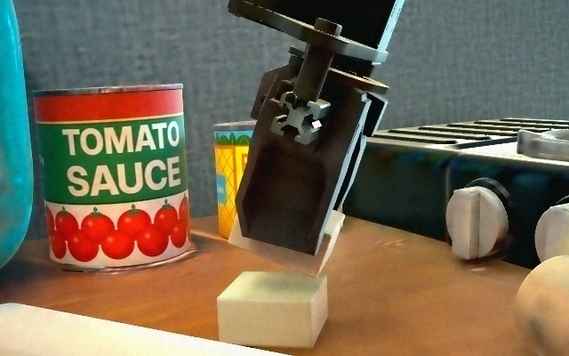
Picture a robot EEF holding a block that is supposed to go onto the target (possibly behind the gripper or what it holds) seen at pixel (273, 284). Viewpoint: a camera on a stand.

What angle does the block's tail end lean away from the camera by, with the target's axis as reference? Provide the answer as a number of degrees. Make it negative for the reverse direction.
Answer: -5

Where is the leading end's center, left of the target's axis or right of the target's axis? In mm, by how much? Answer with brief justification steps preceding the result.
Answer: Leading end at [281, 248], target at [273, 284]
Gap along the axis ≈ 11.4 mm
Pushed straight on, it lands at [283, 282]
Its miss has a component of 9.5 px right
Scale that way ≈ 3.08 px/mm
Offset = 9.5 / 3.08 = 3.1 mm
=> 3.1 mm right

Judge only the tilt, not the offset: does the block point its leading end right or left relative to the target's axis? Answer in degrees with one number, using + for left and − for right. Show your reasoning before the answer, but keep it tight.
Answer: Leading end at [281, 248]
10 mm back along its center line: [291, 220]
If it were straight, that would be at [280, 218]
The difference has a component of 11.2 px right
At about 3.11 px/mm, that's 11.2 / 3.11 = 3.6 mm
Its tail end leans asin(3.6 / 10) = 21° that way, so its leading end points left
=> 21

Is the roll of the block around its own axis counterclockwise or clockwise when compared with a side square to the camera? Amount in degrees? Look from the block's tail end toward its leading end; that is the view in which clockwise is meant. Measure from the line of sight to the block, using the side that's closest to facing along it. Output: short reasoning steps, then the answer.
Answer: Across its leading end, its midline runs from [240, 231] to [324, 265]
Square to the camera, that would run from [238, 233] to [324, 264]
So it's rolled about 7° clockwise
=> 7° clockwise
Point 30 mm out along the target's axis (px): [269, 193]
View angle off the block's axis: 72°
